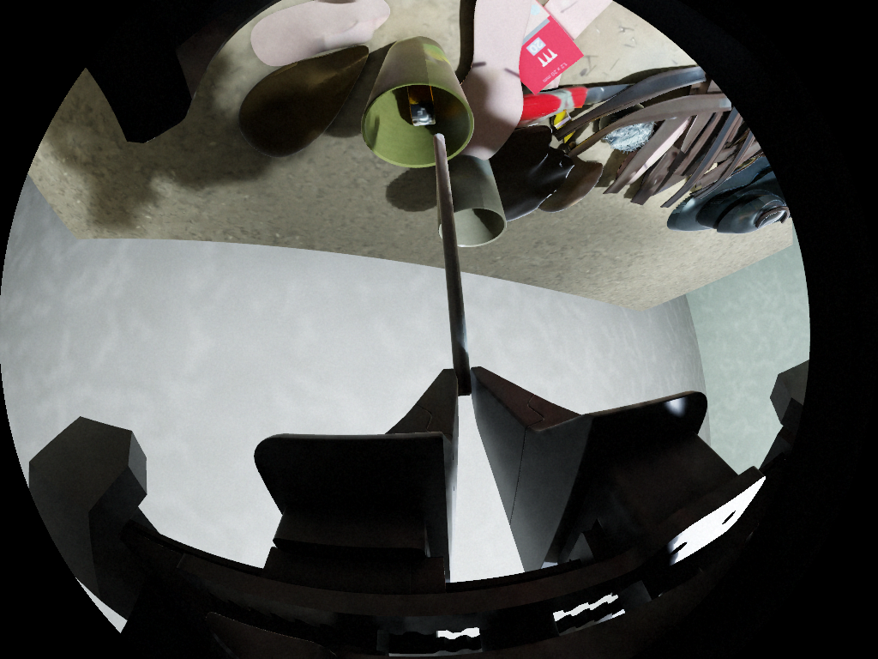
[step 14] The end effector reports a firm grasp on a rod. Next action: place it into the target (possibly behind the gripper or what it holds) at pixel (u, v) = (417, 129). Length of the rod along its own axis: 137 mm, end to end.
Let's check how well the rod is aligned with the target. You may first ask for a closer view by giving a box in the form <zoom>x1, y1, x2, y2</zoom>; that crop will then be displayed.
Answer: <zoom>340, 0, 640, 300</zoom>
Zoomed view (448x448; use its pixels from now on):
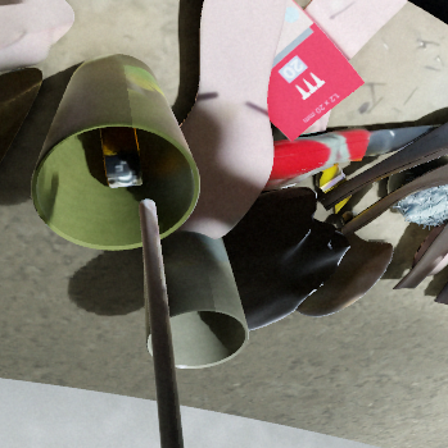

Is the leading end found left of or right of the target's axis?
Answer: right

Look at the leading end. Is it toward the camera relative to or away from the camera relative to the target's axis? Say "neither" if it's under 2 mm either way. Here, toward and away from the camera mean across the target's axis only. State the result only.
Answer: toward

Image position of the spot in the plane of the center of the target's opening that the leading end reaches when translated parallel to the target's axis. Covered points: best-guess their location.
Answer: (142, 165)

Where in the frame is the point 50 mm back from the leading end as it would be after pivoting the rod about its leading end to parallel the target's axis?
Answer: (156, 298)

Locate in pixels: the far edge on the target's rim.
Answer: (121, 248)

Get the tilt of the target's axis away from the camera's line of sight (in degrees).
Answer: 36°

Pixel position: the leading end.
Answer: (146, 203)

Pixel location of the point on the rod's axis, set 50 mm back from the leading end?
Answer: (157, 300)

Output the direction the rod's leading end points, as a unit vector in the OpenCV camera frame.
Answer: [-0.07, -0.96, 0.27]

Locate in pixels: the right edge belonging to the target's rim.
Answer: (196, 189)

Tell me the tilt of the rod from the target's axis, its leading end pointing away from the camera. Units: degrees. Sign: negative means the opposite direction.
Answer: -1

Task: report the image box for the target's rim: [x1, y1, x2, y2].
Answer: [35, 126, 195, 248]

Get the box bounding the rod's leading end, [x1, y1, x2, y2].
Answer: [138, 197, 154, 209]

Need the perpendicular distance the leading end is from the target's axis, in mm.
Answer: 19 mm
